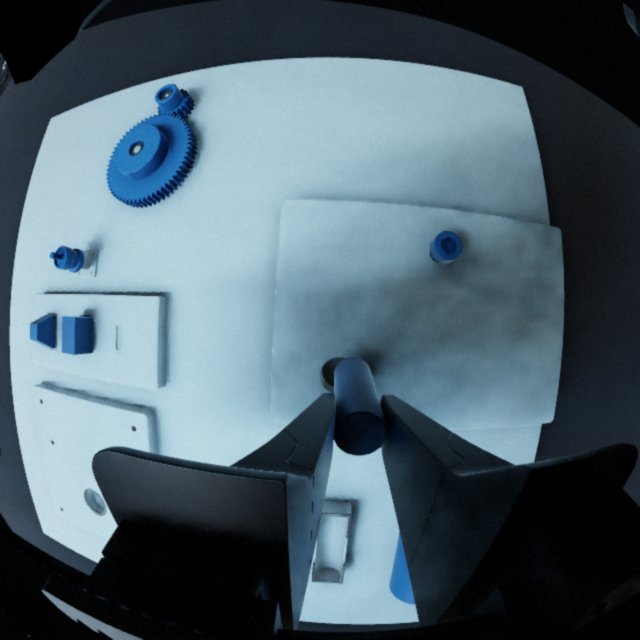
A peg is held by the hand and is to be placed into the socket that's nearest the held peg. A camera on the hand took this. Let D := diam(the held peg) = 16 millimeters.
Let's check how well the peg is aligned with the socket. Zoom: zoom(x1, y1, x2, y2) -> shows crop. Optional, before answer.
zoom(270, 320, 420, 470)
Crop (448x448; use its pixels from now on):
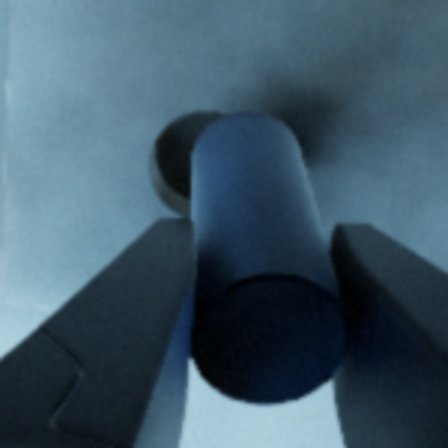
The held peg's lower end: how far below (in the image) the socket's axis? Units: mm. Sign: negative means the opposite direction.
-1.4
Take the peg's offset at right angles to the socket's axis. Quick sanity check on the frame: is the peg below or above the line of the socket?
Above
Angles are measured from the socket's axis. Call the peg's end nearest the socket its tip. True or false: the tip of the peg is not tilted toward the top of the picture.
False
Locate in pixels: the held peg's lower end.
(246, 161)
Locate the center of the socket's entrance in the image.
(206, 166)
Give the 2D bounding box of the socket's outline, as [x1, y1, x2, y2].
[150, 111, 261, 220]
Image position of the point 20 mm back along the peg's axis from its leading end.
(254, 220)
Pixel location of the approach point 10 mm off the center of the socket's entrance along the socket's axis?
(205, 178)
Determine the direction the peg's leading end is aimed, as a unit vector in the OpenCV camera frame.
[0.04, -0.22, 0.98]
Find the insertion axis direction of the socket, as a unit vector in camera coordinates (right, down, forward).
[0.06, 0.01, 1.00]
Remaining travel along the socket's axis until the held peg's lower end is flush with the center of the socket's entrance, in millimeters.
Can't tell exactly when looking along the axis: probably 0 to 14 mm. A look from the side would help.
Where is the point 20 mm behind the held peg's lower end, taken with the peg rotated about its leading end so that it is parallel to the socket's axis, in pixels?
(252, 187)
